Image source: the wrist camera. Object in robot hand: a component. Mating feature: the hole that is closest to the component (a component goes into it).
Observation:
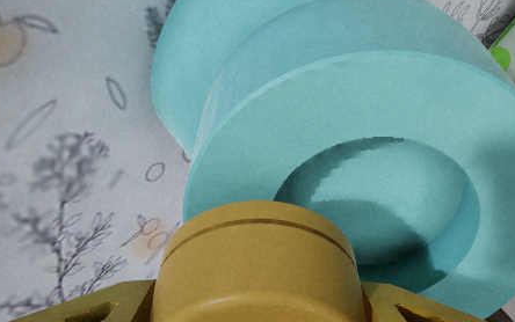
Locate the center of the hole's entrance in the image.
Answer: [373, 226]
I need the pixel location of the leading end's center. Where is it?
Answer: [258, 269]
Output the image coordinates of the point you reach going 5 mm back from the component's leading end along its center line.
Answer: [258, 297]
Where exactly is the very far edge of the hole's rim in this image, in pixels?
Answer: [376, 302]
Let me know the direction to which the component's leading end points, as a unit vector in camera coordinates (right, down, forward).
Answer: [-0.03, -0.55, 0.83]
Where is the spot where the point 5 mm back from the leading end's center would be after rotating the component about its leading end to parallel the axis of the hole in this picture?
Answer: [257, 294]
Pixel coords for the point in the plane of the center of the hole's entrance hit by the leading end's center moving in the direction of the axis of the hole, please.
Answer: [260, 227]
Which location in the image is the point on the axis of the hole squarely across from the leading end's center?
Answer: [382, 268]
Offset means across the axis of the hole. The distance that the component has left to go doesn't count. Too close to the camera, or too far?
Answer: Too close.
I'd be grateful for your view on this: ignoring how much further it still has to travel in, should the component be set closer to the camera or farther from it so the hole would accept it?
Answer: farther
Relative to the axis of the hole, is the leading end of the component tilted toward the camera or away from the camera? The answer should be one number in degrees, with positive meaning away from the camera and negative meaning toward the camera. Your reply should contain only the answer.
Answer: -6
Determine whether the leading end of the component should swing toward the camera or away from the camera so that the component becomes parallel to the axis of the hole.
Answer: Away
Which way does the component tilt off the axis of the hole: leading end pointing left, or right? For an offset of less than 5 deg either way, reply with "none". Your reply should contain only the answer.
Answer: none
